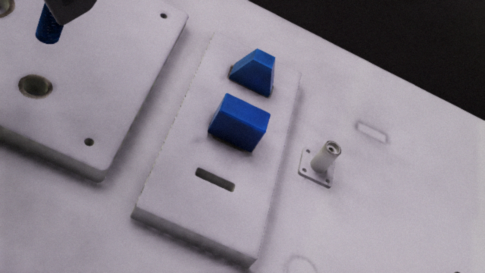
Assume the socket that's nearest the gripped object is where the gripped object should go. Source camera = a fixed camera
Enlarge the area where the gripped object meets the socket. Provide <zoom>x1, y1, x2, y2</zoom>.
<zoom>0, 0, 160, 160</zoom>
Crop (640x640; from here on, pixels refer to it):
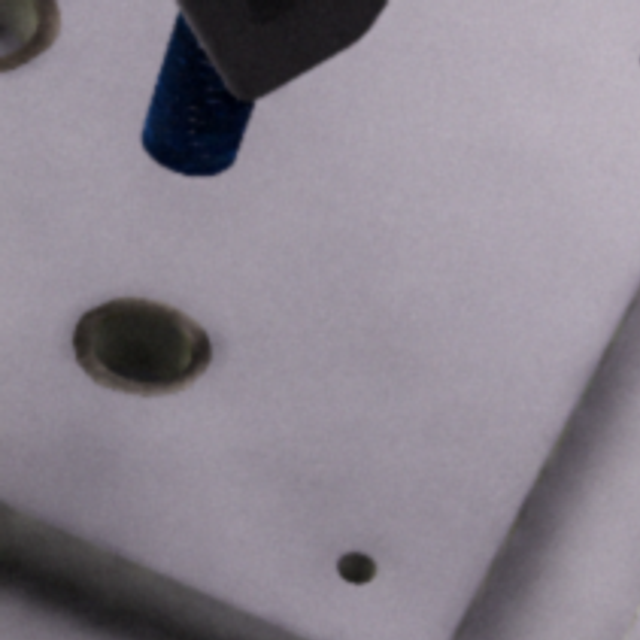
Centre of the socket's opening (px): (142, 346)
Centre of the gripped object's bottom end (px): (188, 145)
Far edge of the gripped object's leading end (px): (194, 115)
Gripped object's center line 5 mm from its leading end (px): (202, 104)
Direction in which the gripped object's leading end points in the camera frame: [-0.46, 0.60, 0.65]
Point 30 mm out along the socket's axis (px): (185, 122)
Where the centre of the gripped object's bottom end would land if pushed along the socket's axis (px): (146, 359)
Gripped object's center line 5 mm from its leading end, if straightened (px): (196, 104)
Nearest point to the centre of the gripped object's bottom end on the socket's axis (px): (183, 131)
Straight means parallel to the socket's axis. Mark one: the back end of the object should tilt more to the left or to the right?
left
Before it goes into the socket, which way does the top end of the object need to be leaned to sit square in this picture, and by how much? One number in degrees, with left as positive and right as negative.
4.9°
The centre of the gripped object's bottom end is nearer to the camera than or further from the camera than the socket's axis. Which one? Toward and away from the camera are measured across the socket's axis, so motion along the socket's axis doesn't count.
Nearer
